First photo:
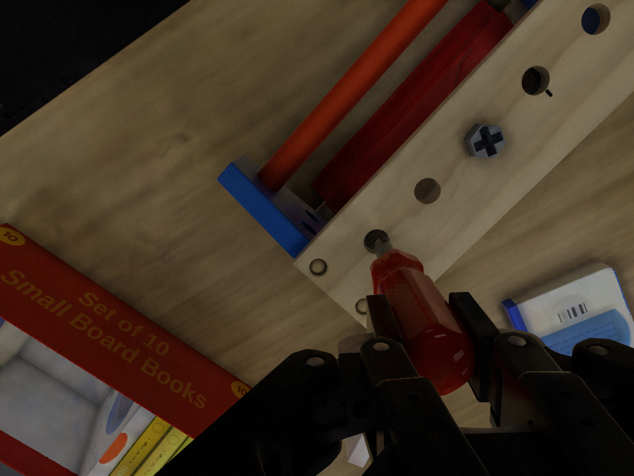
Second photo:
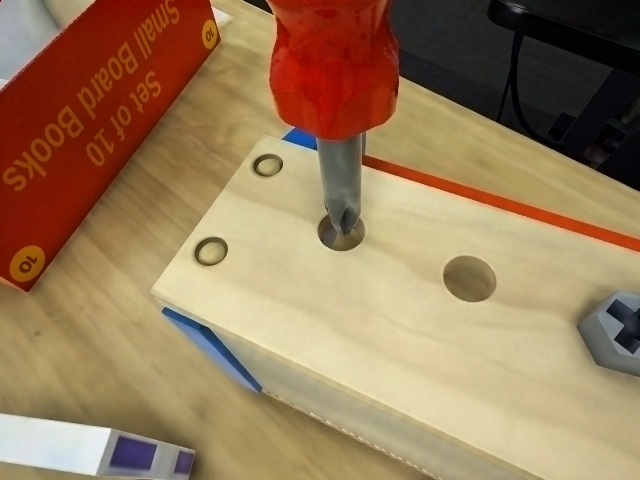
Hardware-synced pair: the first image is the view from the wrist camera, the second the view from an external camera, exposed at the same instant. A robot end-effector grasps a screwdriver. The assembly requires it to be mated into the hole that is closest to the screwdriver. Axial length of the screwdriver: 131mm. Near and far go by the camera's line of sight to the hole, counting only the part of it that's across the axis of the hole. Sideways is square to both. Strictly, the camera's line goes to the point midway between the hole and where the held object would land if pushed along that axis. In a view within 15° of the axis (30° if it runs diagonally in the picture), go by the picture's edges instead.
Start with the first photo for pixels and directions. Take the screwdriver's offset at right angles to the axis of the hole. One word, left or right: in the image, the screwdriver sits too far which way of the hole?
right
